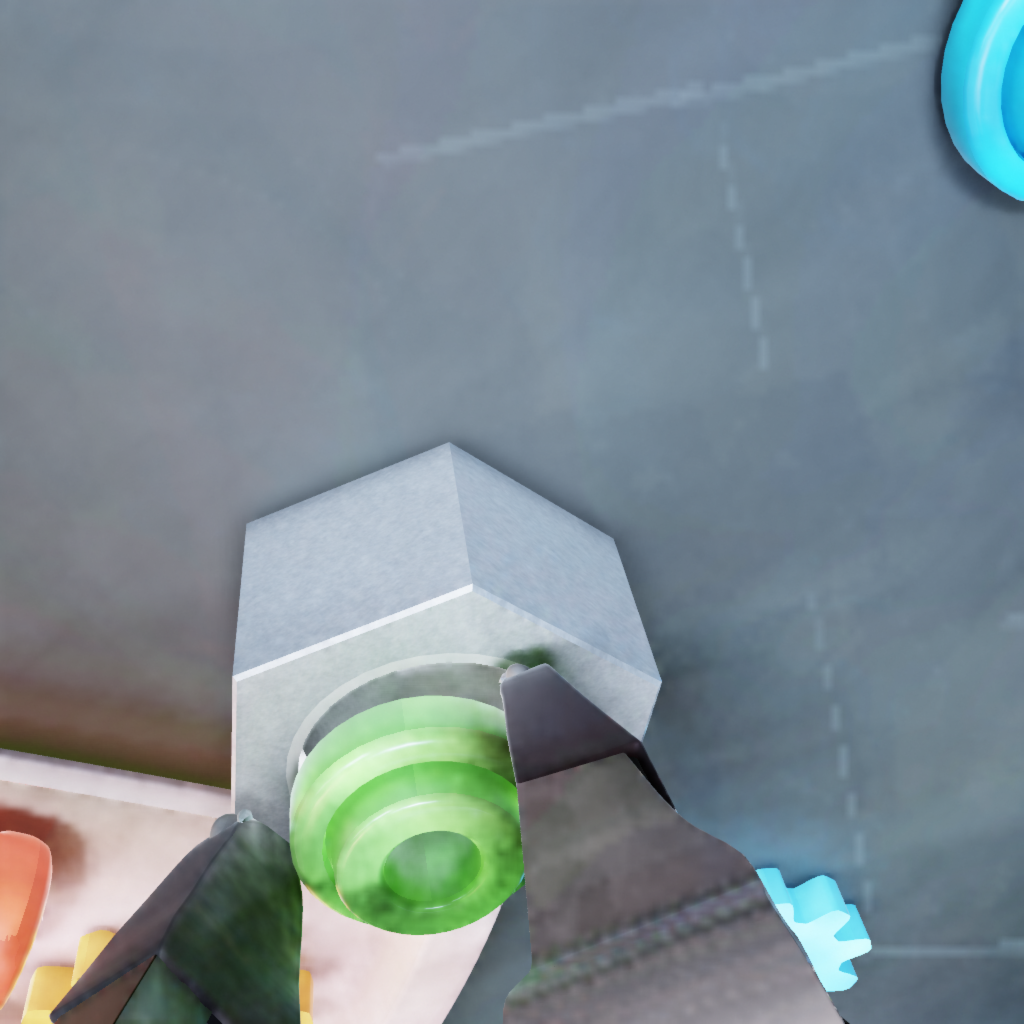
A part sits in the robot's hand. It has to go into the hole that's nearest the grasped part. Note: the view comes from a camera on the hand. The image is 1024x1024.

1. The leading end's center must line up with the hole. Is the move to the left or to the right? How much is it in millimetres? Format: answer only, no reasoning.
right, 3.0 mm

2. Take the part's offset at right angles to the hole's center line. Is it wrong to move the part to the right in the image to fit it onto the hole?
No

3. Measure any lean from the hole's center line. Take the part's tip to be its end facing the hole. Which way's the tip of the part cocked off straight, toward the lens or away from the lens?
Away

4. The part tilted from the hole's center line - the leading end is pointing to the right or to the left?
left

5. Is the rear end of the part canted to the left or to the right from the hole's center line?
right

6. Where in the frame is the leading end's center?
(421, 794)

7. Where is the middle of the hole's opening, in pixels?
(441, 766)

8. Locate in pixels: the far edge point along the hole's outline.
(449, 854)

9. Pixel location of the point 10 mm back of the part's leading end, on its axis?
(430, 852)

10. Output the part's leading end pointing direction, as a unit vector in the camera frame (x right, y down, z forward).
[-0.18, -0.50, 0.85]

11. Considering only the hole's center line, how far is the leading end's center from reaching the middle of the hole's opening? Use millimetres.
4.3 mm

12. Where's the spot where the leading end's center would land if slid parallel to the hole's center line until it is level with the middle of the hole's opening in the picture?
(419, 769)
